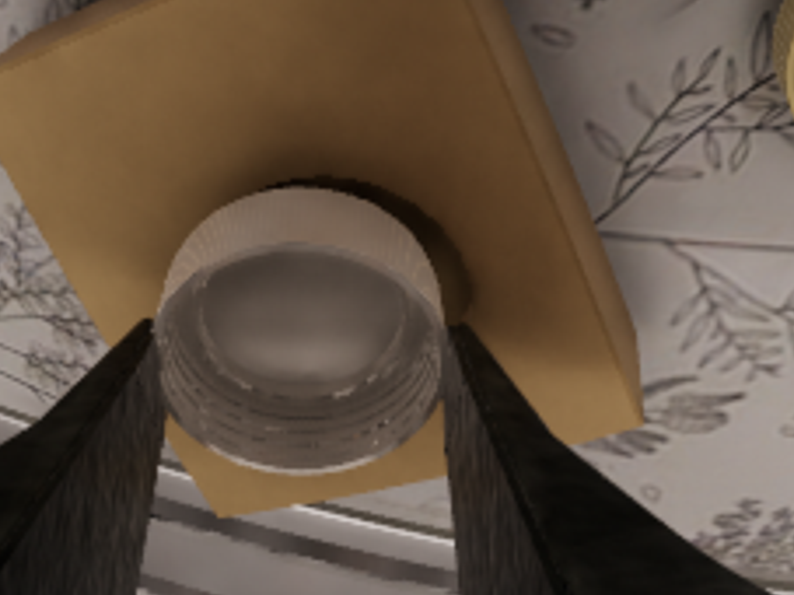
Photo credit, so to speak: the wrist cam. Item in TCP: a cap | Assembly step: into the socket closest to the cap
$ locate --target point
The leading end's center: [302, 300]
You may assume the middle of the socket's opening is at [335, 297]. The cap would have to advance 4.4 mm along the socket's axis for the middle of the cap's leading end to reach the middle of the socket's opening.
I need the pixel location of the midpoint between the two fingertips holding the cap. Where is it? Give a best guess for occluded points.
[299, 311]
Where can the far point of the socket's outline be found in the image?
[297, 392]
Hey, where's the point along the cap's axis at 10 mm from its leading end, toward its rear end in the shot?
[300, 340]
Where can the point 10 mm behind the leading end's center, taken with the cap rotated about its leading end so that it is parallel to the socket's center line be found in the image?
[286, 339]
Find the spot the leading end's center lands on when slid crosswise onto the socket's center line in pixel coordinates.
[329, 313]
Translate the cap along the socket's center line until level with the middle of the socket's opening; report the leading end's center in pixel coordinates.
[308, 284]
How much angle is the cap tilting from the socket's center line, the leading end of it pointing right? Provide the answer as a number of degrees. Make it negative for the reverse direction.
-11
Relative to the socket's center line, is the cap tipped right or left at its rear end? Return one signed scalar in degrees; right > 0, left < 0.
11
